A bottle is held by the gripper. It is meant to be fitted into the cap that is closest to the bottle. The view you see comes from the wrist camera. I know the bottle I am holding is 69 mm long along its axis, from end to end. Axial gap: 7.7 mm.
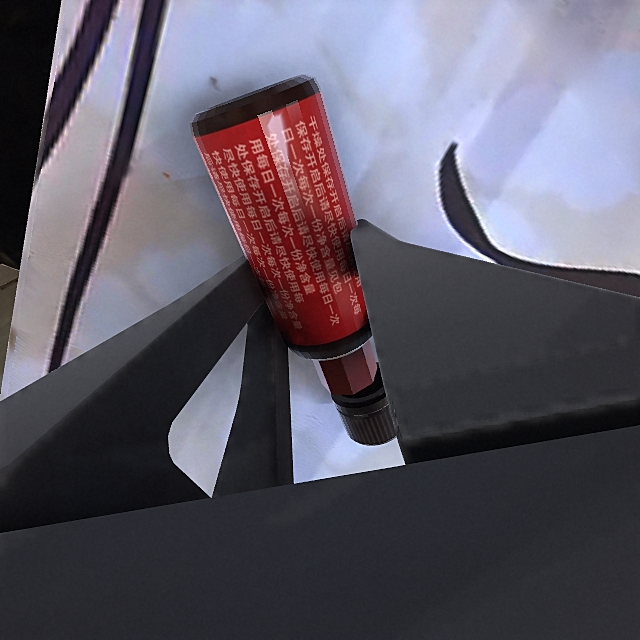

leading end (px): x=349, y=375
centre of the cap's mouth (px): x=362, y=381
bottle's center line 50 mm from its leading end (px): x=285, y=193
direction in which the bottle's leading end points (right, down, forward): [0.30, 0.81, 0.51]
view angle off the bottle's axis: 51 degrees
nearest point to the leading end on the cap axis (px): x=354, y=359
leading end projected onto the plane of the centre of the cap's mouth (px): x=357, y=397

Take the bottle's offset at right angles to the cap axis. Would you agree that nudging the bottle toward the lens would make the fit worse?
Yes

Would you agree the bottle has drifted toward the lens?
Yes

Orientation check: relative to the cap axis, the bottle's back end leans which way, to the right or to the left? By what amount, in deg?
right, 1 degree

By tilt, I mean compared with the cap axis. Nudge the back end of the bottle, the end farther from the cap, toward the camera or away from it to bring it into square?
Away from it

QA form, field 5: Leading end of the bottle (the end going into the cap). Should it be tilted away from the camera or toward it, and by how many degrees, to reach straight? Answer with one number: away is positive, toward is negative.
-6°

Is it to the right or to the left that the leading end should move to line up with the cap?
right

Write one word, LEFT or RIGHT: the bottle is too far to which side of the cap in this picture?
LEFT
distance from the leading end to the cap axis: 7.0 mm
